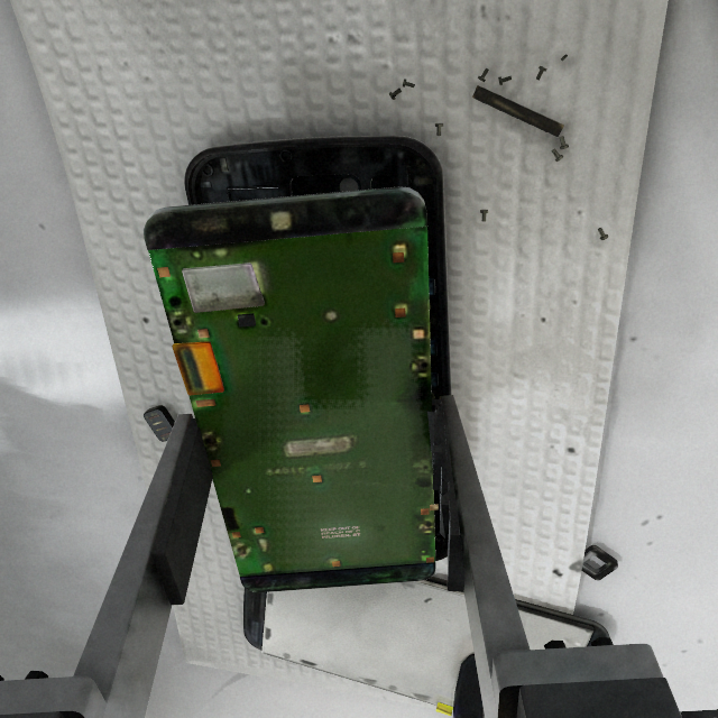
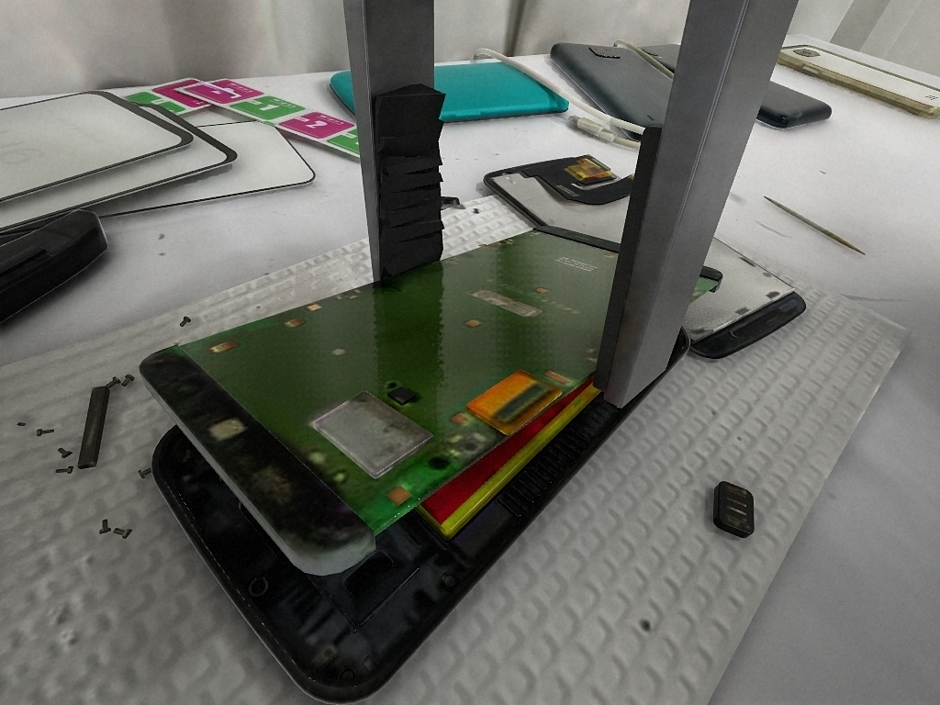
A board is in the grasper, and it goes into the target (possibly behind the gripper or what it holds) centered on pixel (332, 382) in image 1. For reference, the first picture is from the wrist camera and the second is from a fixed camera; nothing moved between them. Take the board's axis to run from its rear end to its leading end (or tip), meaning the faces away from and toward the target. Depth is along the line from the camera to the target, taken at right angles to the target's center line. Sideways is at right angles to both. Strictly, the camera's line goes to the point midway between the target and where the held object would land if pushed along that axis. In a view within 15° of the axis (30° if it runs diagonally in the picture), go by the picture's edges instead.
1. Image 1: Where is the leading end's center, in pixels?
(316,424)

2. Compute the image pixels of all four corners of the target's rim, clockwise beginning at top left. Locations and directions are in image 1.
(179,152), (435,137), (454,564), (264,545)

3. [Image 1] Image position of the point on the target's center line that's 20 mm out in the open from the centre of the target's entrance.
(313,418)

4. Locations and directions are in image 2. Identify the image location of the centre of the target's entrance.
(472,378)

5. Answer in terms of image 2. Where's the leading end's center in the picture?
(490,321)

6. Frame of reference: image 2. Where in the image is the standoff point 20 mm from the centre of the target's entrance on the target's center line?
(484,323)

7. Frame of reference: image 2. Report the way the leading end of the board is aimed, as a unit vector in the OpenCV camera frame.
[-0.03, 0.86, 0.51]

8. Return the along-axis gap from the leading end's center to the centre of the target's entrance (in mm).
18.7 mm

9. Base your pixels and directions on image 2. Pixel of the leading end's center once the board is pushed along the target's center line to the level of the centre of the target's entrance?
(479,373)

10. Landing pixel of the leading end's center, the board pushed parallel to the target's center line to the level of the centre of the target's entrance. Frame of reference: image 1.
(334,390)

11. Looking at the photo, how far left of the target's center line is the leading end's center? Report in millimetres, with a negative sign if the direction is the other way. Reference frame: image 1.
-1.6

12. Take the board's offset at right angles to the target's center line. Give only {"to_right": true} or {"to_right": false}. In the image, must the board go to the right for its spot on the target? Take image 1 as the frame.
{"to_right": false}

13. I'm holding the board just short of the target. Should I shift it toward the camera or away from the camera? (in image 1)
I should shift it toward the camera.

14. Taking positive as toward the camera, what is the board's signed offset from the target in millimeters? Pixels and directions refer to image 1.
-2.4 mm
